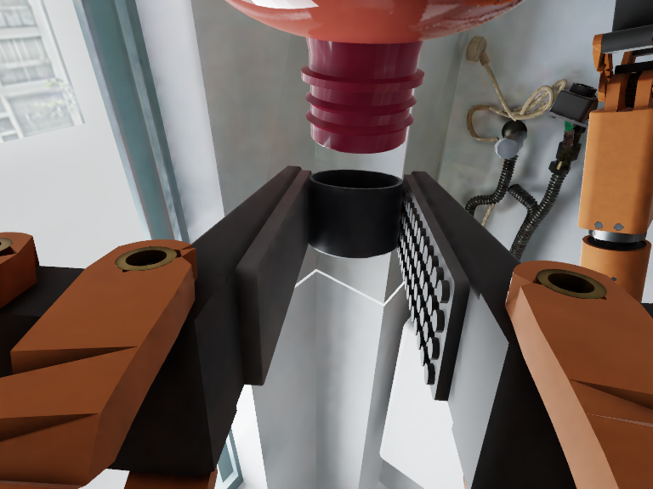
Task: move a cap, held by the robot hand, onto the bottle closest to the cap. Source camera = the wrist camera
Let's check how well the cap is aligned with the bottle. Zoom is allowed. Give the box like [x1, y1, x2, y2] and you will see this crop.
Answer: [230, 70, 470, 310]
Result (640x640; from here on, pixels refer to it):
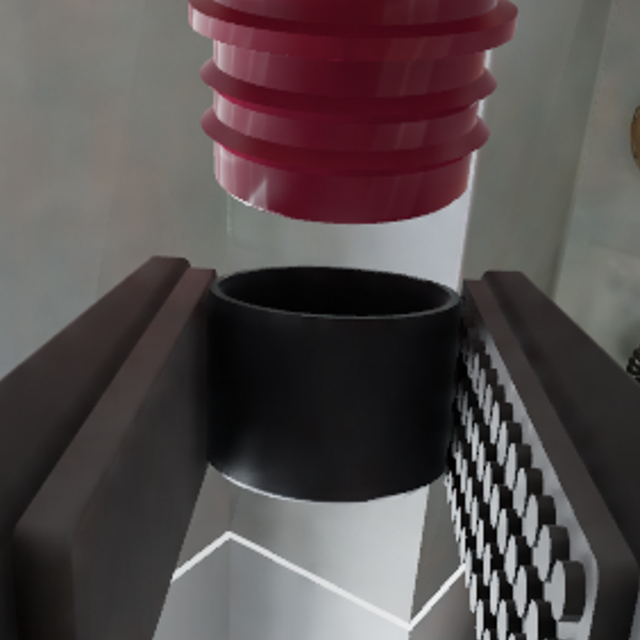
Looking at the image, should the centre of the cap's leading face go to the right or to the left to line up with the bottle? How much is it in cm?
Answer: 0.0 cm
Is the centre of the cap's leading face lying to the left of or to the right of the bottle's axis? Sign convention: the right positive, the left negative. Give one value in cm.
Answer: 0.0
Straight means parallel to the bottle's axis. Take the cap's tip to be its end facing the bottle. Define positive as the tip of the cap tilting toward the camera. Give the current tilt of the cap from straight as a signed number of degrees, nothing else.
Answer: -13.2
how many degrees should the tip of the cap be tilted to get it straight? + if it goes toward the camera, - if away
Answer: +13.2°
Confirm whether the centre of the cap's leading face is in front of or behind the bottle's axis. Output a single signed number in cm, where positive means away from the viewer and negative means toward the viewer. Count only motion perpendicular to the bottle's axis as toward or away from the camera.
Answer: 0.7
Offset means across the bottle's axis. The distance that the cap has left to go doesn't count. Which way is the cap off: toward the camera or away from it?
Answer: Away from the camera, 7 mm.
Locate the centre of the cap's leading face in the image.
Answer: (334, 289)
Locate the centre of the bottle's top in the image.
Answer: (340, 180)
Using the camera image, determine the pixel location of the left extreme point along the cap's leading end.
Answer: (205, 282)
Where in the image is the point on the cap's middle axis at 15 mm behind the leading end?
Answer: (325, 428)
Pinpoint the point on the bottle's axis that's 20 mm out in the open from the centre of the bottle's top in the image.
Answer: (327, 377)
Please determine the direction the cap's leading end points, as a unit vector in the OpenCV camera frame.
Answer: [0.03, -0.93, -0.37]
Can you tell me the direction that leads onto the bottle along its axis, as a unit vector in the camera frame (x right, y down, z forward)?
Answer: [0.02, -0.82, -0.57]
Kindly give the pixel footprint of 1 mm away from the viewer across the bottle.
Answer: 3.8
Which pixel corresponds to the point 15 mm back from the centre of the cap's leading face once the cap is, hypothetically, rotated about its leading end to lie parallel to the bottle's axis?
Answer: (325, 415)
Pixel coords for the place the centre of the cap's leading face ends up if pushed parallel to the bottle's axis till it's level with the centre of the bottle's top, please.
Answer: (342, 154)
